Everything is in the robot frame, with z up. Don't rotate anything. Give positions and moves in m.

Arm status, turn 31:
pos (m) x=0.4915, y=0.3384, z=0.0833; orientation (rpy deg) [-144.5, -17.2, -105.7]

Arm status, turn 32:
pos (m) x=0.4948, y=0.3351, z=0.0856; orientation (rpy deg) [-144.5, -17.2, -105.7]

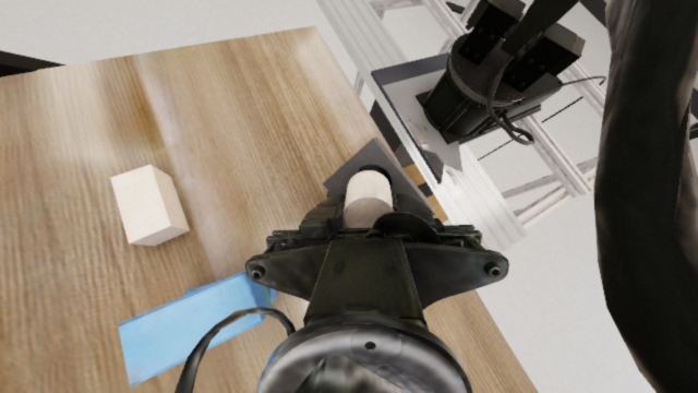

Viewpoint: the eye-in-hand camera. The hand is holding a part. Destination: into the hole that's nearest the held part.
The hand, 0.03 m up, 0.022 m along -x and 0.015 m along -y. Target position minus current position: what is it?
x=-0.0220, y=-0.0150, z=0.0300
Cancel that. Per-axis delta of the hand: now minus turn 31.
x=0.0033, y=-0.0033, z=0.0023
